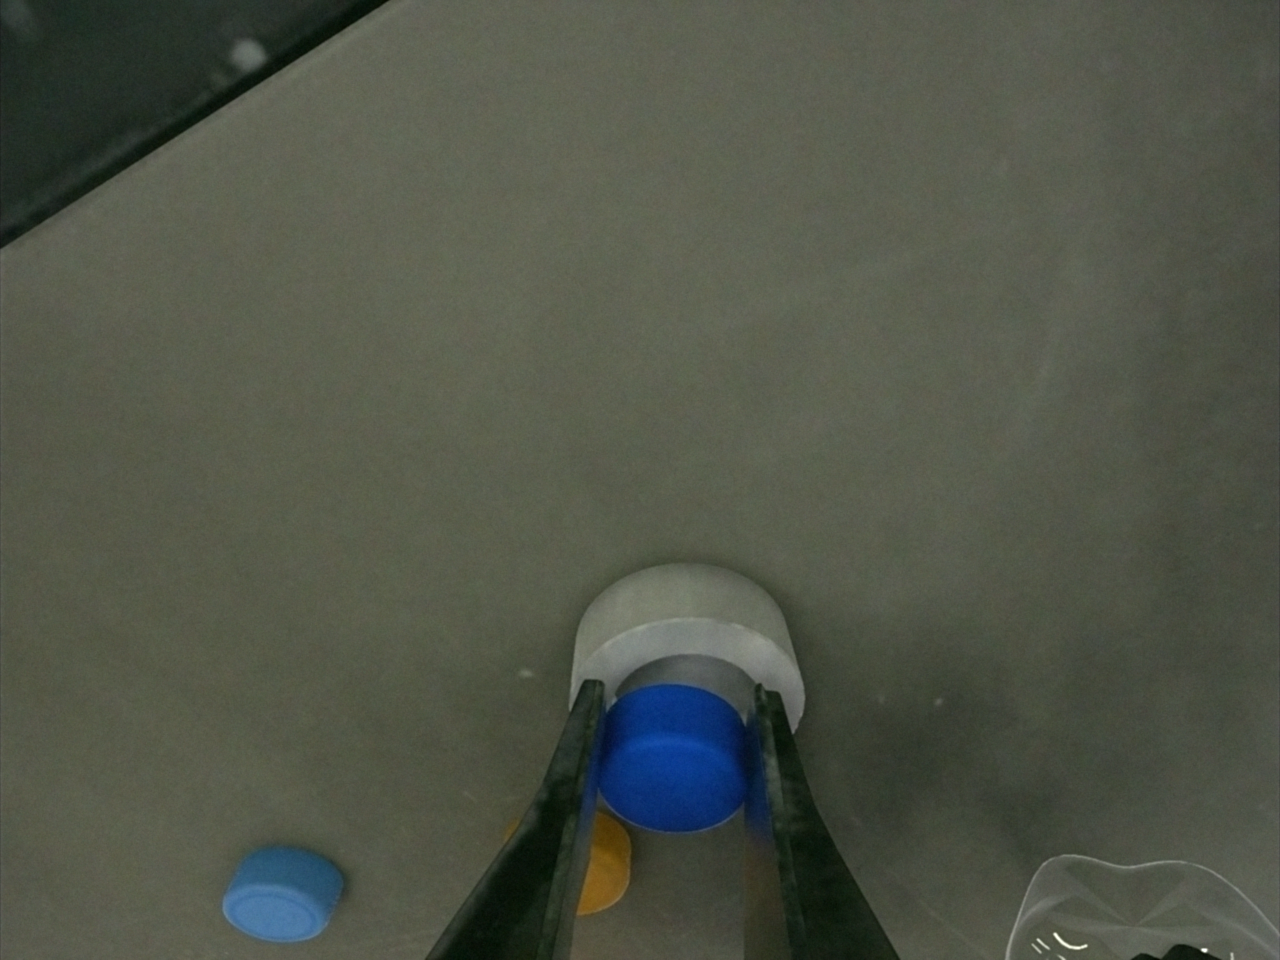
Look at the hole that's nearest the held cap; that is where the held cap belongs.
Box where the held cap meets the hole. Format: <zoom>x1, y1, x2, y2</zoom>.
<zoom>460, 550, 760, 850</zoom>
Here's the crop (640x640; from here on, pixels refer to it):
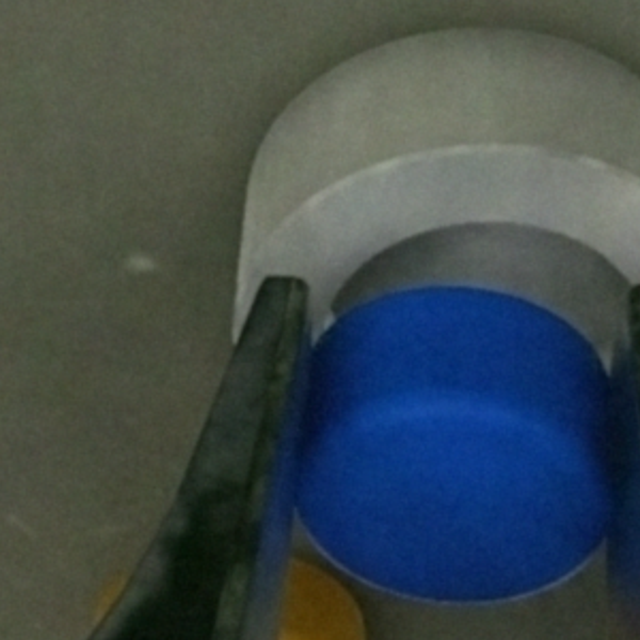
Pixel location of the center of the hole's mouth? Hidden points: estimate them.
(483, 340)
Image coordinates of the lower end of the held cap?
(455, 394)
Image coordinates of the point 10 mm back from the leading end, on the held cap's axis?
(452, 483)
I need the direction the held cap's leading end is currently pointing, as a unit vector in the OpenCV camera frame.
[0.07, -0.50, 0.86]
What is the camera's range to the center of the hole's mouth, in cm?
16.4 cm
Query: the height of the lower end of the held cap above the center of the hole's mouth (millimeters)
10.4 mm
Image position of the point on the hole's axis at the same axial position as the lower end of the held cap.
(490, 421)
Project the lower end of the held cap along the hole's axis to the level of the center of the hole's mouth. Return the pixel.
(451, 315)
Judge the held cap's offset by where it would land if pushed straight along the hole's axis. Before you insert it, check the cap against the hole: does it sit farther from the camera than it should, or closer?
Closer
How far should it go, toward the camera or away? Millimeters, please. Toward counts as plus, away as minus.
-4.2 mm
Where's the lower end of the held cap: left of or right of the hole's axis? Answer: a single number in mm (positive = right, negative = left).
-3.3
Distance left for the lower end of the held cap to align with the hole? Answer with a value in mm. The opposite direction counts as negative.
-3.3
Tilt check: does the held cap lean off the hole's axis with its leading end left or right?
Right
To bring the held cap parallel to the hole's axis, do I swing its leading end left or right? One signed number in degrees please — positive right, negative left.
-4.4
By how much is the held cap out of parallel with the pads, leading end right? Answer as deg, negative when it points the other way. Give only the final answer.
+0.5
